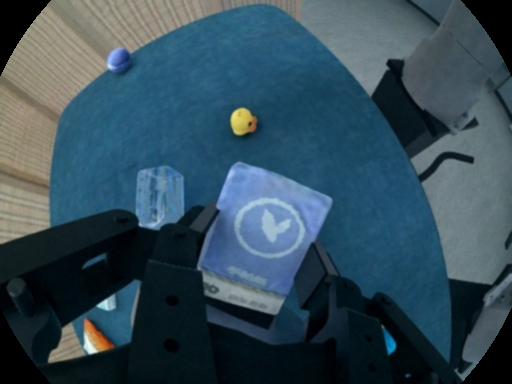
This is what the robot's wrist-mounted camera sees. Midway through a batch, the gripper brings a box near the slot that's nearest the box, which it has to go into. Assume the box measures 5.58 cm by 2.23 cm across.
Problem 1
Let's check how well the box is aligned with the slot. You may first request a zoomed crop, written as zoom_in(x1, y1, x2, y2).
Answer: zoom_in(130, 164, 350, 384)
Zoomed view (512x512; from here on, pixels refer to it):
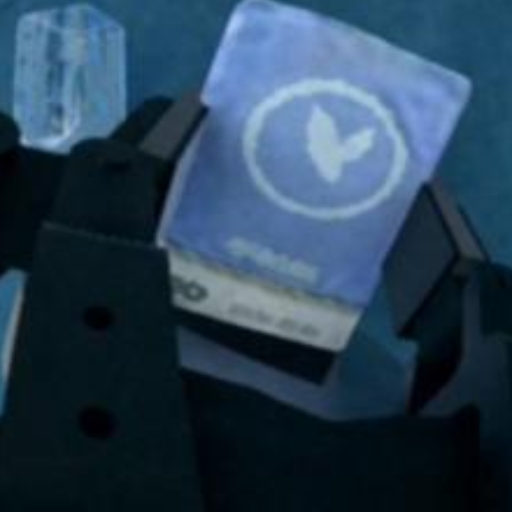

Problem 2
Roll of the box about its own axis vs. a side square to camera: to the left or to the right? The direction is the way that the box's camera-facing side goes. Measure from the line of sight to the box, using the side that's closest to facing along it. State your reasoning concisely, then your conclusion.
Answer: Across its leading end, its midline runs from x=146, y=271 to x=335, y=331
Square to the camera, that would run from x=151, y=263 to x=336, y=341
So it's rolled about 9° to the right
So: Right

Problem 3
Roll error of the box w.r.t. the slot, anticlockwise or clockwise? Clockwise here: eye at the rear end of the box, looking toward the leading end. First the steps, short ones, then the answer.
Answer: Across its leading end, its midline runs from x=146, y=271 to x=335, y=331
Matched to the slot, that would run from x=154, y=260 to x=335, y=345
So it's rolled about 14° anticlockwise
So: Anticlockwise

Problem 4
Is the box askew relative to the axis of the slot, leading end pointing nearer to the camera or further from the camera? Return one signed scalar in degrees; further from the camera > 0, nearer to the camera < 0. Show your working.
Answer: If it were straight, the box would be seen about 69° from end-on
It's seen about 53° from end-on
Its rear end leans 69 - 53 = 16° nearer to the camera, so its leading end points further from the camera
So: 16

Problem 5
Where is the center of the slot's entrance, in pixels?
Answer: x=233, y=327

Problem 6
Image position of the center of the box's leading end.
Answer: x=242, y=305

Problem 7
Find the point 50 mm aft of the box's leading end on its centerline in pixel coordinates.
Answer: x=313, y=139

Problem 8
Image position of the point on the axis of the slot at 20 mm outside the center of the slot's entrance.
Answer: x=260, y=264

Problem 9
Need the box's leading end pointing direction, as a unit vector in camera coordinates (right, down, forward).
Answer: [-0.36, 0.93, 0.10]

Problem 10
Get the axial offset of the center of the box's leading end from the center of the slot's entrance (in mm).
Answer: 7.3 mm

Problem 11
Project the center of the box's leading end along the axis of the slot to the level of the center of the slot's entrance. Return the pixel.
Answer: x=232, y=328
